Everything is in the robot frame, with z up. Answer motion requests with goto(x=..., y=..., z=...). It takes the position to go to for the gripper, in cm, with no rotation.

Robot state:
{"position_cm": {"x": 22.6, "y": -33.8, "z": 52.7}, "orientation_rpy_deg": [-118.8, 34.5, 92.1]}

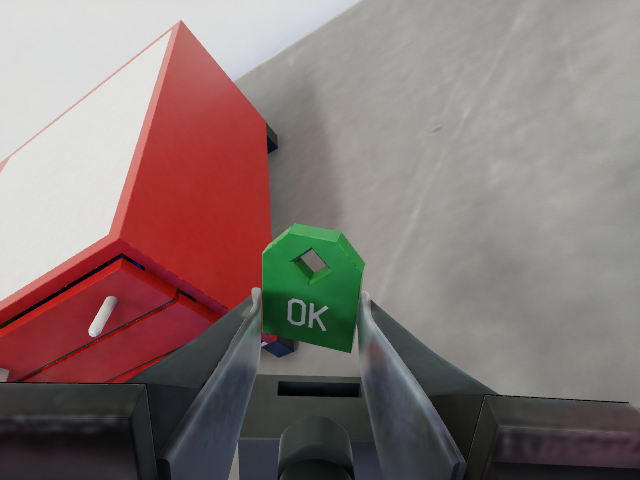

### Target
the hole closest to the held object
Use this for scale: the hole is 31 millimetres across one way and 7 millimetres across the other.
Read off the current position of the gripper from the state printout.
{"x": 22.6, "y": -33.8, "z": 52.7}
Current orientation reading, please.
[-118.8, 34.5, 92.1]
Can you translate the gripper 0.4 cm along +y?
goto(x=22.6, y=-33.4, z=52.7)
